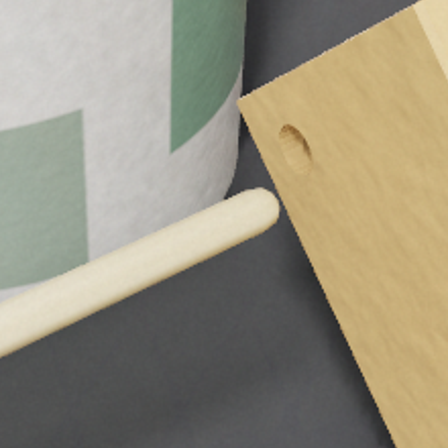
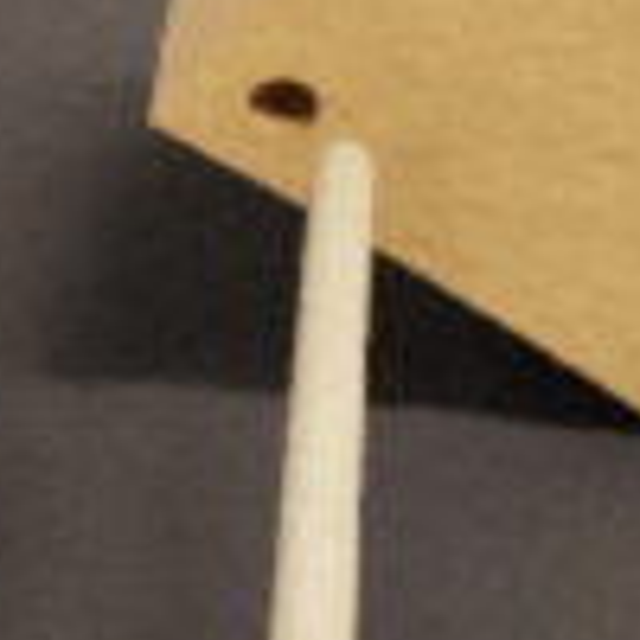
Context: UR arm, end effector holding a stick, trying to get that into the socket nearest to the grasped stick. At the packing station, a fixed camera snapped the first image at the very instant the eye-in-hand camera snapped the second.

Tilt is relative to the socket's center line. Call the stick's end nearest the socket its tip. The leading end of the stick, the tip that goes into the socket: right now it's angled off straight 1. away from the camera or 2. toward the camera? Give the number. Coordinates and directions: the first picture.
2
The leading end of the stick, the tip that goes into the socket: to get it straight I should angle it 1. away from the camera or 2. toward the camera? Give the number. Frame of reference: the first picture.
1
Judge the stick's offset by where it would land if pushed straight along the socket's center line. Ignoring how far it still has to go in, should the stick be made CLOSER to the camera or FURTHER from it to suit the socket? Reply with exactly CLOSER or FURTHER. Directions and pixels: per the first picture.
FURTHER
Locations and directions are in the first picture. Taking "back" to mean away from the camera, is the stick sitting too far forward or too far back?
too far forward
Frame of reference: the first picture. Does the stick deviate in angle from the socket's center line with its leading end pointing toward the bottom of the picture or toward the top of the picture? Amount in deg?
Up, 1 degree
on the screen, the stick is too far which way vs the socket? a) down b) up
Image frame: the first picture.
a
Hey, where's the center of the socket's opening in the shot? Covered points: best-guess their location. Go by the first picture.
(296, 150)
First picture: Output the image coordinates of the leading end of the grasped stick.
(272, 202)
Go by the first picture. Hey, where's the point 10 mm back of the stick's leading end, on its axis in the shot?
(173, 249)
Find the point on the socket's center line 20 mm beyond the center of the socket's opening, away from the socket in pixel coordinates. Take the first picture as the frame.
(101, 237)
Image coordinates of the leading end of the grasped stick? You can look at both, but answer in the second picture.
(343, 152)
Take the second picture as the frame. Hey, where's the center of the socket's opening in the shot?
(283, 107)
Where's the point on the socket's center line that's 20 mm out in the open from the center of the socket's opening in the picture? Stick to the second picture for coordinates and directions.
(266, 290)
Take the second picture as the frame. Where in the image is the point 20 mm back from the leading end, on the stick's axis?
(329, 357)
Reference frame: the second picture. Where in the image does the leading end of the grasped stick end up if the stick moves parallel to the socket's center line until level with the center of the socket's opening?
(345, 107)
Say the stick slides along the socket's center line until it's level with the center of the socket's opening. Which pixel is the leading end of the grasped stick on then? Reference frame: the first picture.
(324, 179)
